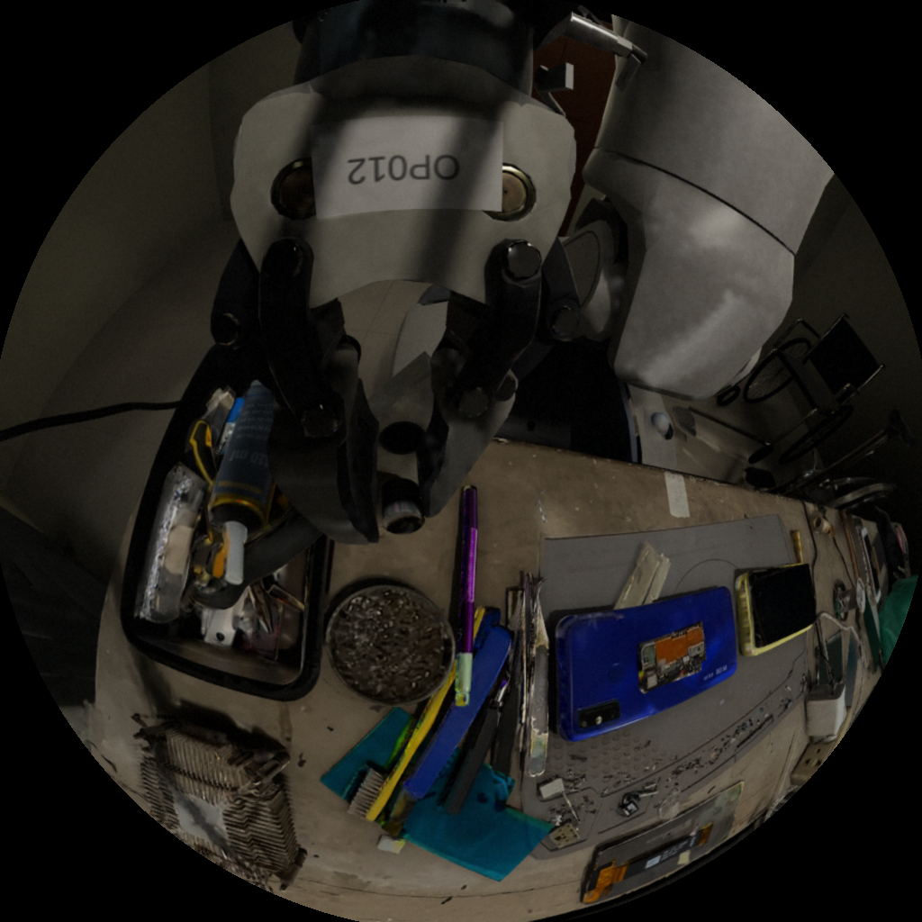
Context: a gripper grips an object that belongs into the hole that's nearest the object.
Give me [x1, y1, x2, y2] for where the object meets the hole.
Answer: [300, 380, 510, 590]
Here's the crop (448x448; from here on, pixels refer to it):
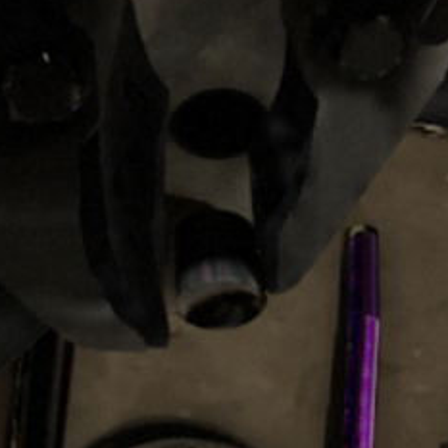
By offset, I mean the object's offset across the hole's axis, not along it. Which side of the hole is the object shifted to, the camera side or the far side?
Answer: The camera side, 3.8 mm.
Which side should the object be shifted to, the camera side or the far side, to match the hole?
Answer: The far side, 3.8 mm.
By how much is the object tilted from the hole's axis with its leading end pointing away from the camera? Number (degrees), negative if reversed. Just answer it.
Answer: 4
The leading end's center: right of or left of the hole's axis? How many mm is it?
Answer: Left, 3.4 mm
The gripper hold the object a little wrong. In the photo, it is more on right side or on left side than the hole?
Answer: Left side
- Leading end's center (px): (213, 235)
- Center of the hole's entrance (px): (220, 125)
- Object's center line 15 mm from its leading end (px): (220, 302)
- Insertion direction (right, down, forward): [-0.20, -0.69, 0.70]
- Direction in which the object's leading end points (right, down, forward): [-0.21, -0.64, 0.74]
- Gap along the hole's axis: 33.8 mm
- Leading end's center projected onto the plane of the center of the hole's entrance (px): (203, 113)
